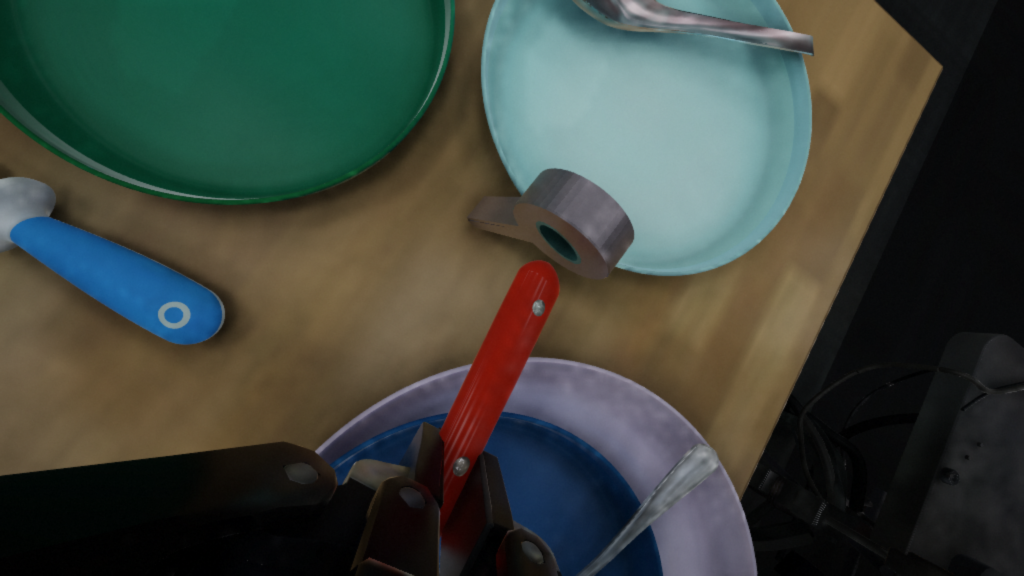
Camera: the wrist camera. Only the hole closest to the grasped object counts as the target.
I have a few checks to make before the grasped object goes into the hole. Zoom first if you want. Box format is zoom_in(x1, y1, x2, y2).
zoom_in(310, 150, 630, 470)
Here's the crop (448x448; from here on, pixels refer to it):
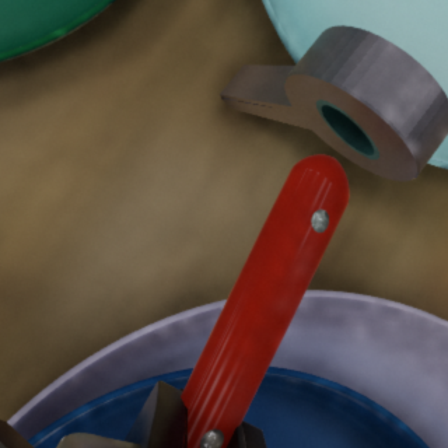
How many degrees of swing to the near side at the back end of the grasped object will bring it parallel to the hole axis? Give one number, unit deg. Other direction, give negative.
-7
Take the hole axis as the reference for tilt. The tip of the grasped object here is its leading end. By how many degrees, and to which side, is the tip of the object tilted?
10° to the left
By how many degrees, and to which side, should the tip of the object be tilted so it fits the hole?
10° to the right
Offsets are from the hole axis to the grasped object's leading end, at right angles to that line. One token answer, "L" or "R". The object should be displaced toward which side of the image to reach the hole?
L
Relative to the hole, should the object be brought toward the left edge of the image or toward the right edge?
It should be brought toward the left edge.
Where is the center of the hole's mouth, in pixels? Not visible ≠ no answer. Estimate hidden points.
[348, 131]
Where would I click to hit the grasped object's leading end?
[334, 158]
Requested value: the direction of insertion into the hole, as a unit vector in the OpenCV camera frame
[0.61, -0.78, 0.16]
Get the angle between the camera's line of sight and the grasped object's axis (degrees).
68°
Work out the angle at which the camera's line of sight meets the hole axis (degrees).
71°
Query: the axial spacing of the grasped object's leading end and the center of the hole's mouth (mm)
7.9 mm
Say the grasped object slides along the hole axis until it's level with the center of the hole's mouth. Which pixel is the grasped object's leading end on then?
[353, 133]
